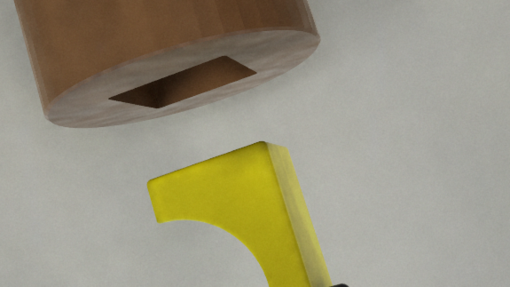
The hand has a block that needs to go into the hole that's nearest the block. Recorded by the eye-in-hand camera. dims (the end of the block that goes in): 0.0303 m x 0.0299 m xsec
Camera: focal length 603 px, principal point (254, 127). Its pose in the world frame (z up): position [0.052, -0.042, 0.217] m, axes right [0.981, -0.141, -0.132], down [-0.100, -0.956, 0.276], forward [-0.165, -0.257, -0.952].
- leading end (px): (221, 161)
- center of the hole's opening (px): (187, 85)
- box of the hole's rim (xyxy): [106, 54, 258, 109]
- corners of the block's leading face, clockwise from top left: (143, 180), (264, 139), (287, 144), (186, 178)
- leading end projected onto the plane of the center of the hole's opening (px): (194, 72)
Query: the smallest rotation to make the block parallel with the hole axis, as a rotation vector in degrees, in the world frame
[1, 0, -1]
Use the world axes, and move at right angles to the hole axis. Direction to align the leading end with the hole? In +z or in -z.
-z
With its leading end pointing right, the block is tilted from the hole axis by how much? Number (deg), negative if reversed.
-0.3
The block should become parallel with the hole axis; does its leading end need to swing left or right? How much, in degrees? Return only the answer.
0.3° right
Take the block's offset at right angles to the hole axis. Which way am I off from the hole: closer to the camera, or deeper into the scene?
Closer to the camera.
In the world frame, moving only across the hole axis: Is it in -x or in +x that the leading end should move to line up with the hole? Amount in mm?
4.9 mm -x
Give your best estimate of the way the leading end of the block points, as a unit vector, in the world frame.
[-0.22, 0.91, -0.35]
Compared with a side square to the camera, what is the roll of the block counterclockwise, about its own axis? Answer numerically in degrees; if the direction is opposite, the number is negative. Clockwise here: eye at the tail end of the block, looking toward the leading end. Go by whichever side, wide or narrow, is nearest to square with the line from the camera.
15.0
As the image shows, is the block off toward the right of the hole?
Yes
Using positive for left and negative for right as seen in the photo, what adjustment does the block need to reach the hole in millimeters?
+2.6 mm
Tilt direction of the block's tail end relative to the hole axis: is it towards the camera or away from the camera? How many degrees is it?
1.1° towards
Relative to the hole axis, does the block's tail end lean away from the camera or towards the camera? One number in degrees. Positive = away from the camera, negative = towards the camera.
-1.1
